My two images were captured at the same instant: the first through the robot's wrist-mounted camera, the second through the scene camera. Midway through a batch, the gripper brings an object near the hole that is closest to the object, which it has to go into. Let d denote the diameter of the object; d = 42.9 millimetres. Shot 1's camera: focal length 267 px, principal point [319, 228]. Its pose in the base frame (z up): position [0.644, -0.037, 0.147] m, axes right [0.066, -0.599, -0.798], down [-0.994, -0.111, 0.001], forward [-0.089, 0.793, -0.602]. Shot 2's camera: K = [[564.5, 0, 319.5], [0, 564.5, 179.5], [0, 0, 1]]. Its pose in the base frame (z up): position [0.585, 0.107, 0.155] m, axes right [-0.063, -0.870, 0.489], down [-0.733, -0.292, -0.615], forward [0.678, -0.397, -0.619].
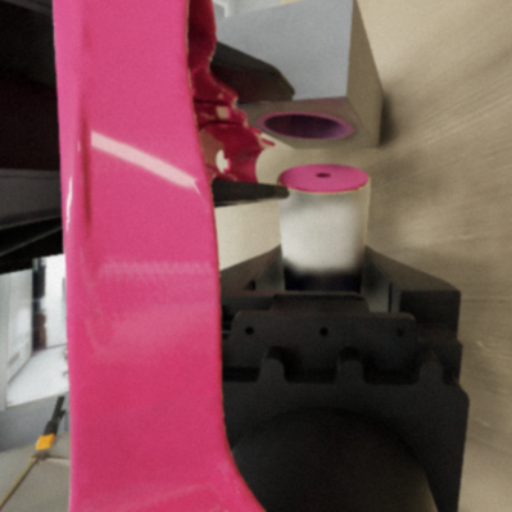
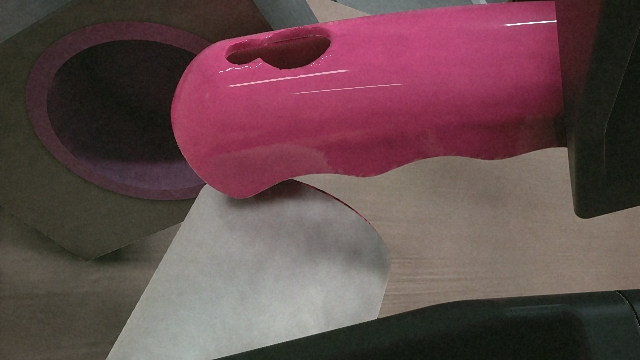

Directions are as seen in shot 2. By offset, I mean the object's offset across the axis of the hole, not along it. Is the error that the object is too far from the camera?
Yes
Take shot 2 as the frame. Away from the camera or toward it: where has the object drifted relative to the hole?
Away from it
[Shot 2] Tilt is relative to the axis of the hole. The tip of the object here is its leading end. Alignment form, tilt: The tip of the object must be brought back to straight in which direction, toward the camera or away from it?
The tip must be brought back 11° away from the camera.
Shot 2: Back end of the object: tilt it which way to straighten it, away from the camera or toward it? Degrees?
Toward the camera, 11°
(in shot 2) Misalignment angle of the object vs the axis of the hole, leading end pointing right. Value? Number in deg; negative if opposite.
21
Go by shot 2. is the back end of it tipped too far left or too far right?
left
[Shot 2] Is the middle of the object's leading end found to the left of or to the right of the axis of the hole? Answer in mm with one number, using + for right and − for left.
33
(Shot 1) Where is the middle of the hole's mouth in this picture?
[305, 128]
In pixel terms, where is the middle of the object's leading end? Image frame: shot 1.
[323, 174]
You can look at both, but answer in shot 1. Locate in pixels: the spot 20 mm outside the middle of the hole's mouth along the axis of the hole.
[303, 164]
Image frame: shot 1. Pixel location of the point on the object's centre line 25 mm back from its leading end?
[323, 223]
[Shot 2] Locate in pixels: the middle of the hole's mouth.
[152, 124]
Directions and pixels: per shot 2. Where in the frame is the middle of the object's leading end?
[294, 234]
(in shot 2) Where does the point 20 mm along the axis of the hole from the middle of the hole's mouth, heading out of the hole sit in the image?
[139, 187]
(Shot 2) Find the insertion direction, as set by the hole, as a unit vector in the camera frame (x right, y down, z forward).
[-0.06, -0.73, 0.68]
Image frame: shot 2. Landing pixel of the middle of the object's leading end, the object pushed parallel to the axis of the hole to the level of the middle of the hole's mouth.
[290, 141]
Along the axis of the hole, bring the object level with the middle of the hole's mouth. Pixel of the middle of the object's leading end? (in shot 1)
[328, 110]
